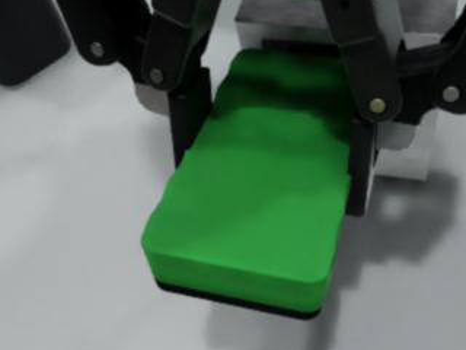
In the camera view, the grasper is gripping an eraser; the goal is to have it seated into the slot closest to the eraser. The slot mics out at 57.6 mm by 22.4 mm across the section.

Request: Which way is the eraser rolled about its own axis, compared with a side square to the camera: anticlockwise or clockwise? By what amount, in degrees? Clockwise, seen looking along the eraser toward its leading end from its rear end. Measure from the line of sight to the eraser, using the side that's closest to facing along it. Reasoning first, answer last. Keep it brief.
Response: Across its leading end, its midline runs from (247, 67) to (371, 83)
Square to the camera, that would run from (249, 52) to (366, 98)
So it's rolled about 17° anticlockwise
Answer: Anticlockwise, 17°
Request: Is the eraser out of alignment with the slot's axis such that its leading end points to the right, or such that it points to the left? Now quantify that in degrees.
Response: Right, 3°
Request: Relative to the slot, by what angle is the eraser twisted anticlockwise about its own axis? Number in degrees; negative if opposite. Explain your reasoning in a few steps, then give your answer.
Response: Across its leading end, its midline runs from (247, 67) to (371, 83)
Matched to the slot, that would run from (248, 69) to (371, 81)
So it's rolled about 2° clockwise
Answer: -2
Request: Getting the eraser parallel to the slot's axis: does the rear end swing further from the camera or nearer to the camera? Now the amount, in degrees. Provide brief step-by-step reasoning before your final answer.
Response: If it were straight, the eraser would be seen about 48° from end-on
It's seen about 38° from end-on
Its rear end leans 48 - 38 = 10° nearer to the camera, so its leading end points further from the camera
Answer: Further, 10°
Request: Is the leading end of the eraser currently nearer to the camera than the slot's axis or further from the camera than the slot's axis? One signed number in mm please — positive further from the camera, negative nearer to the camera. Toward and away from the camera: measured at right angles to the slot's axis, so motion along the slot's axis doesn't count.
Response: -0.8
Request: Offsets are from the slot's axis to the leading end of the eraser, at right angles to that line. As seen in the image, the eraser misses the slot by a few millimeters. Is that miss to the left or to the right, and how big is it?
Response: To the left, 12.8 mm
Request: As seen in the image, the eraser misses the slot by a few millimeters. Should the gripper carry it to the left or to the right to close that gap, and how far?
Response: To the right, 12.8 mm
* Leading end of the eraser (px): (308, 75)
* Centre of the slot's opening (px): (342, 68)
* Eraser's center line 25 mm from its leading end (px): (292, 115)
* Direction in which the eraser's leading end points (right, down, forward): [0.27, -0.75, 0.60]
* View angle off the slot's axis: 47°
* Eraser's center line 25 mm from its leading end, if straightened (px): (294, 124)
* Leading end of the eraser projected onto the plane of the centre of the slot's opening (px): (312, 59)
